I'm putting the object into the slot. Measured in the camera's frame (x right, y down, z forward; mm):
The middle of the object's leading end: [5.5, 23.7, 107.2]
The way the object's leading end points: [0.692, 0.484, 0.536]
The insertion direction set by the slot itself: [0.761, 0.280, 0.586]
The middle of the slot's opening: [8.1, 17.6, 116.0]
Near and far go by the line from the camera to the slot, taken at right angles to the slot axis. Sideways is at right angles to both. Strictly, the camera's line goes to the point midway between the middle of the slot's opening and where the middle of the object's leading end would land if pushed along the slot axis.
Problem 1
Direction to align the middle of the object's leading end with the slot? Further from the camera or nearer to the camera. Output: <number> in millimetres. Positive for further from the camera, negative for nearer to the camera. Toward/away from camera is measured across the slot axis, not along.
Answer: 5
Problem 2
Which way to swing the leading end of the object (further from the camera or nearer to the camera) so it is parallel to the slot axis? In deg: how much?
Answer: 0.1 degrees nearer
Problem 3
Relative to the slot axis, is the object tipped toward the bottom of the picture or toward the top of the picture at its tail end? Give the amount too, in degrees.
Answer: 12.7 degrees up
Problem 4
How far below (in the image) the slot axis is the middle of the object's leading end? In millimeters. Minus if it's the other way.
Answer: 8
